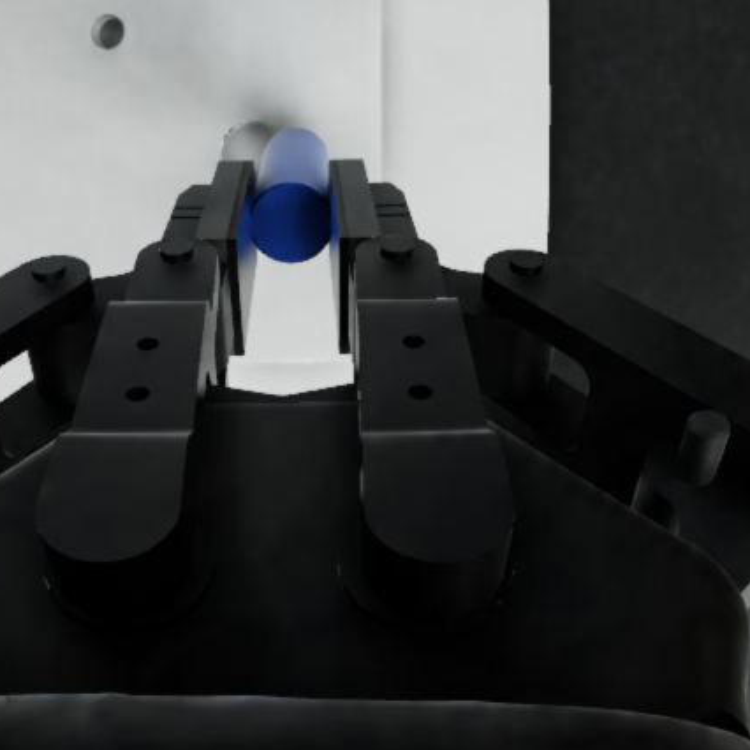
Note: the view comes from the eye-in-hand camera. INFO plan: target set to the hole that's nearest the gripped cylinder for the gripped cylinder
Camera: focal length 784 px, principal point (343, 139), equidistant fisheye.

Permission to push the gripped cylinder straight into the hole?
Not yet. Swing the gripped cylinder's back end 10.6° up in the image, pivoting on its leading end. Move the gripped cylinder 11 mm left and 1 mm up in the image. Then slide it straight in.

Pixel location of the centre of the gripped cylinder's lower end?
(296, 159)

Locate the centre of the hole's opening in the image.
(252, 155)

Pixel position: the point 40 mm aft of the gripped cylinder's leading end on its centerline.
(291, 209)

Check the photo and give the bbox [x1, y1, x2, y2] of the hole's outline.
[218, 121, 286, 189]

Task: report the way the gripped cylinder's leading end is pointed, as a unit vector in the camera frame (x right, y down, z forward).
[-0.04, -0.22, 0.97]

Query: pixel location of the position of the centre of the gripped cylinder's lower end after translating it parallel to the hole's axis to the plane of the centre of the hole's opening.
(295, 157)
